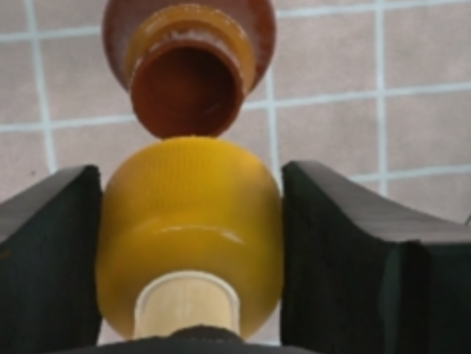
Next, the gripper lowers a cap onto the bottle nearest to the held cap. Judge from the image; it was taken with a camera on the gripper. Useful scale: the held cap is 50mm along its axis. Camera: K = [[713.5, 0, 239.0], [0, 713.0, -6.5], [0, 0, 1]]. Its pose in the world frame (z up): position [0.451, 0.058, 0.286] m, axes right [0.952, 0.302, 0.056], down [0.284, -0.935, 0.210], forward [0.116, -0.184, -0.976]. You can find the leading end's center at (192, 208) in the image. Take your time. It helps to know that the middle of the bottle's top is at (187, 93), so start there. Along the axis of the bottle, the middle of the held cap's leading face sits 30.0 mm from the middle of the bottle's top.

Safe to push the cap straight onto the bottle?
Not yet. Tilt the cap's tail end 13° closer to the camera, pivoting on its leading end. Shift the cap 2 mm left and 11 mm closer to the camera. Then guide it straight on.
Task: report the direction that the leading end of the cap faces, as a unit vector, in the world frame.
[-0.06, 0.22, -0.97]
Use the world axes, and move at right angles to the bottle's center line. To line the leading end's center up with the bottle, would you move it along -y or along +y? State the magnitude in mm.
+y, 10 mm
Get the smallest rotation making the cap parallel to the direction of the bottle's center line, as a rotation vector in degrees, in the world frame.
[-13, -4, 0]
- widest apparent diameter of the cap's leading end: 180 px
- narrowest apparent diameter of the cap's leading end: 139 px
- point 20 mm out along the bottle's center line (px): (185, 130)
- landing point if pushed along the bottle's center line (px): (193, 139)
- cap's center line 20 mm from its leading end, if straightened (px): (190, 274)
